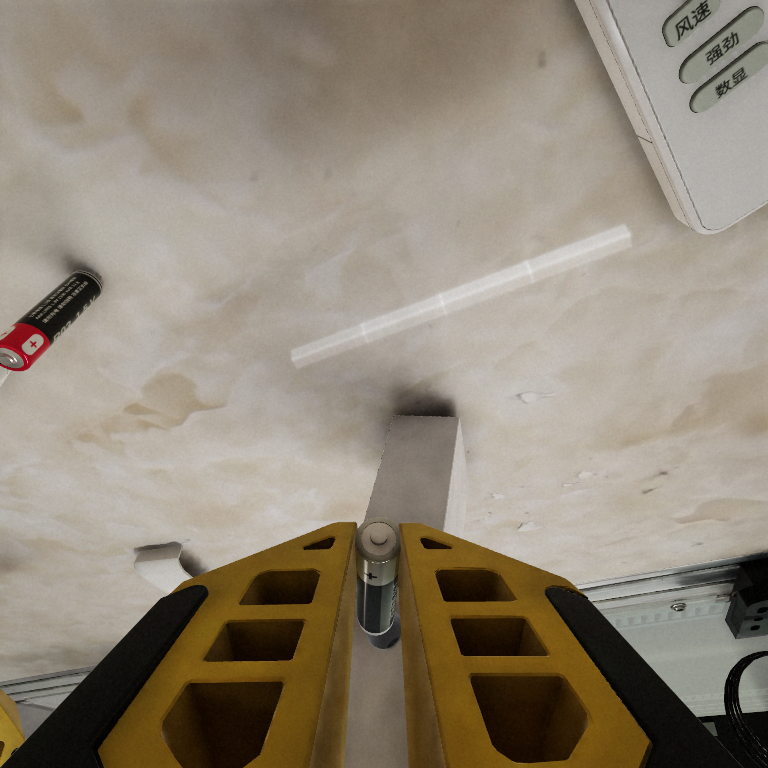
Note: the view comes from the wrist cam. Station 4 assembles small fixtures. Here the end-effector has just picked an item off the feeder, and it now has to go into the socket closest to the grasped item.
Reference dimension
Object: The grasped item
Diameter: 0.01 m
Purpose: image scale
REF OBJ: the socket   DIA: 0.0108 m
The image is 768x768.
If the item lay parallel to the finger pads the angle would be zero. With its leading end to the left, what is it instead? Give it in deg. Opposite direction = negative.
1
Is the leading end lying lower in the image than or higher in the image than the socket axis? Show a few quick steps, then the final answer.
Leading end at [375, 616], socket at [384, 628]
Gap along the axis ≈ 16.2 mm
Pushed straight in, it lands at [387, 635]
Its miss has a component of 7.4 px toward the bottom of the picture
Scale that way ≈ 3.7 px/mm
Offset = 7.4 / 3.7 = 2.0 mm
Answer: lower
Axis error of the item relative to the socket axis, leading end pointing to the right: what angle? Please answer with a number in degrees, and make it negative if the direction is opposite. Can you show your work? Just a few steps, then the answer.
Leading end at [375, 616]
30 mm back along its center line: [377, 566]
If it were straight, that would be at [345, 568]
The difference has a component of 31.0 px to the right
At about 4.32 px/mm, that's 31.0 / 4.32 = 7.2 mm
Its rear end leans asin(7.2 / 30) = 14° that way, so its leading end points to the left
Answer: -14
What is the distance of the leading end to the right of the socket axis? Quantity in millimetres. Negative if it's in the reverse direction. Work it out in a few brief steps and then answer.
Leading end at [375, 616], socket at [384, 628]
Gap along the axis ≈ 16.2 mm
Pushed straight in, it lands at [387, 635]
Its miss has a component of 3.6 px to the right
Scale that way ≈ 3.26 px/mm
Offset = 3.6 / 3.26 = 1.1 mm
Answer: 1.1
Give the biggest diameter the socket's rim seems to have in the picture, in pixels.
40 px
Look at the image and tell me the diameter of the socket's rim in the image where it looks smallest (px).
34 px
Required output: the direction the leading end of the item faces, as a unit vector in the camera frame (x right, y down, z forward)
[-0.03, 0.75, 0.67]
